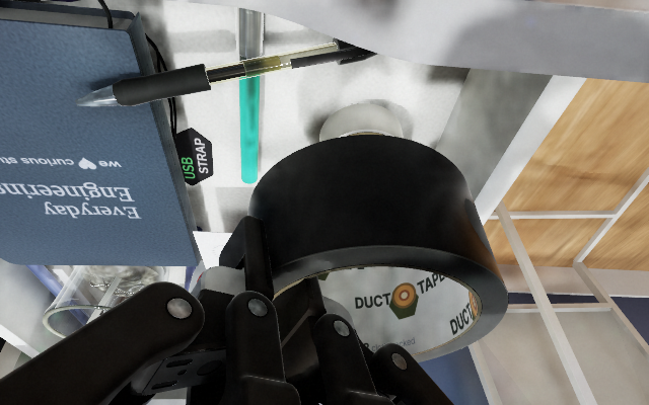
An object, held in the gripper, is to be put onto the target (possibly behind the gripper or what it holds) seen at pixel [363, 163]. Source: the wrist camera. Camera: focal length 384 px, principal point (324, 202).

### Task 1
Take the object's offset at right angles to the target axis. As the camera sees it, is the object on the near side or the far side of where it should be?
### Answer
the near side
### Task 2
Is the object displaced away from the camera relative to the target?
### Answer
No
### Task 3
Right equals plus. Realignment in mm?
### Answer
5 mm
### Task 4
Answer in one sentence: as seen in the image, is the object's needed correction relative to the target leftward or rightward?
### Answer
Its needed correction is rightward.
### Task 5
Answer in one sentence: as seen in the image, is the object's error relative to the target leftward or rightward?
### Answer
Its error is leftward.
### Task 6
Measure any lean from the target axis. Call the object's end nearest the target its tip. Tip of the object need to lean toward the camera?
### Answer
Yes
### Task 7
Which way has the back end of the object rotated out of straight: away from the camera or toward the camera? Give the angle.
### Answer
Toward the camera, 2°
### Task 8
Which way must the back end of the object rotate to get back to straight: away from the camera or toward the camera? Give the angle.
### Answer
Away from the camera, 2°
